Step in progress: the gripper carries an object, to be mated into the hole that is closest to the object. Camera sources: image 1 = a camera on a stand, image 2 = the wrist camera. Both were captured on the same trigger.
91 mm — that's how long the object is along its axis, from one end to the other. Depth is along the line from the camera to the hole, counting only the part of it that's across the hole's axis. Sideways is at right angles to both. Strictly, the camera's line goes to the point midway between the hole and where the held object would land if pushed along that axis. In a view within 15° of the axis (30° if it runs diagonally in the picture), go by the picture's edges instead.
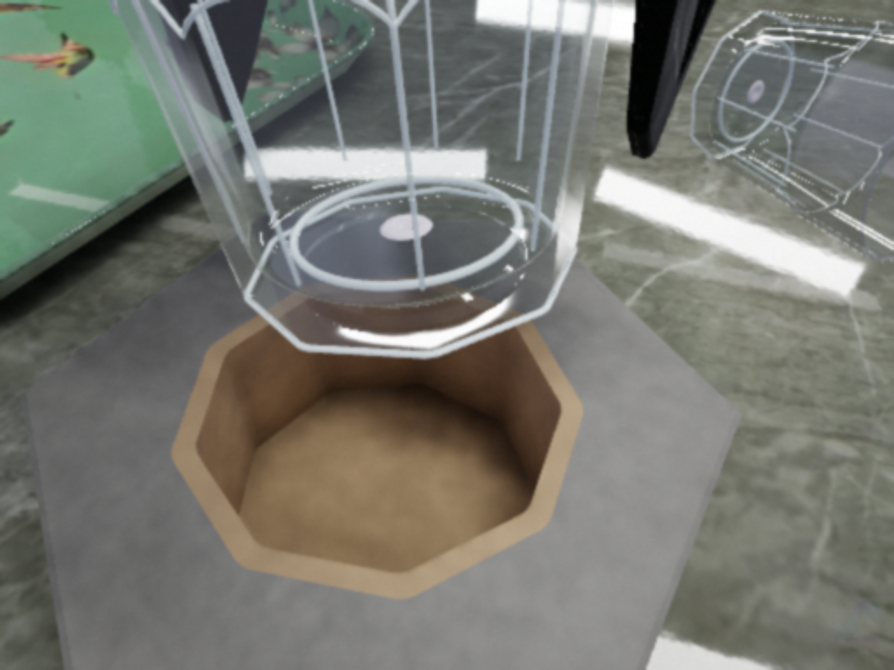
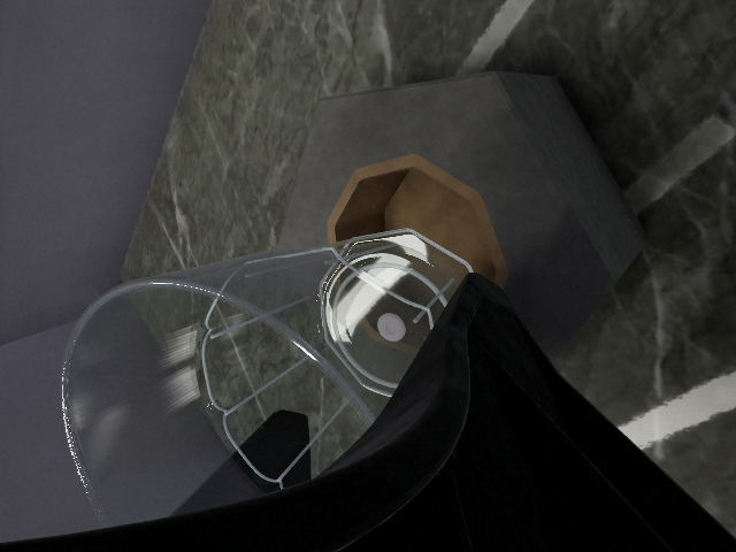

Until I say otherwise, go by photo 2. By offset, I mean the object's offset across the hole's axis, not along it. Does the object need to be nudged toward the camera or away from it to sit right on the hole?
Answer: Away from it
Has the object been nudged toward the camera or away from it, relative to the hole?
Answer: Toward it
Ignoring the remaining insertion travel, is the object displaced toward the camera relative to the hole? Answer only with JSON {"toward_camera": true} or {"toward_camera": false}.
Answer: {"toward_camera": true}
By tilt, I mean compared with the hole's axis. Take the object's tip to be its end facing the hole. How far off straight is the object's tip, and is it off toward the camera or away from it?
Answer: 10°, away from the camera
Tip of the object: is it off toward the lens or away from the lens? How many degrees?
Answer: Away from the lens, 10°
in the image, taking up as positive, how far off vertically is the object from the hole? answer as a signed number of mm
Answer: -17 mm
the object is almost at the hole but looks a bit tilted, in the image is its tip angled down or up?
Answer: its tip is angled up.
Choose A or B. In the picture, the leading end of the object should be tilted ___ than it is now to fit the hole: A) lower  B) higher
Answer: A
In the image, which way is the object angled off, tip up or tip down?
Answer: Tip up
